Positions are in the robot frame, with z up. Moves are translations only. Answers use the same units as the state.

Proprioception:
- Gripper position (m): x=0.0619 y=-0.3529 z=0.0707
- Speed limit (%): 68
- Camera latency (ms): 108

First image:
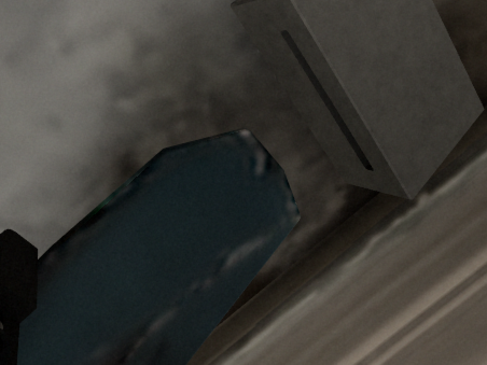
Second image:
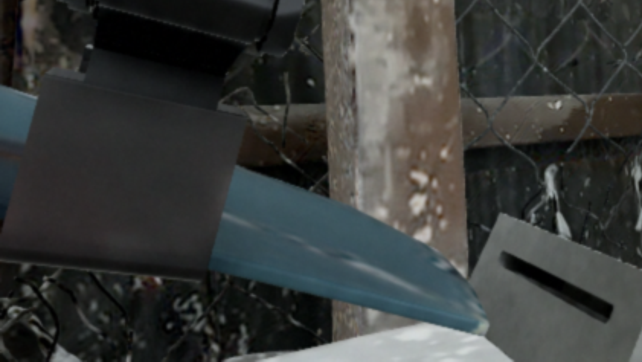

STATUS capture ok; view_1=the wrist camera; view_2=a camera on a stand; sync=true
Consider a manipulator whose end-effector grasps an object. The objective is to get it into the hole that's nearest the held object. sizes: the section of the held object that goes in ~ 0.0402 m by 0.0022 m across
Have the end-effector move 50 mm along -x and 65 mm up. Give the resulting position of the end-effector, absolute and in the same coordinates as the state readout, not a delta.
x=0.0119 y=-0.3529 z=0.1357
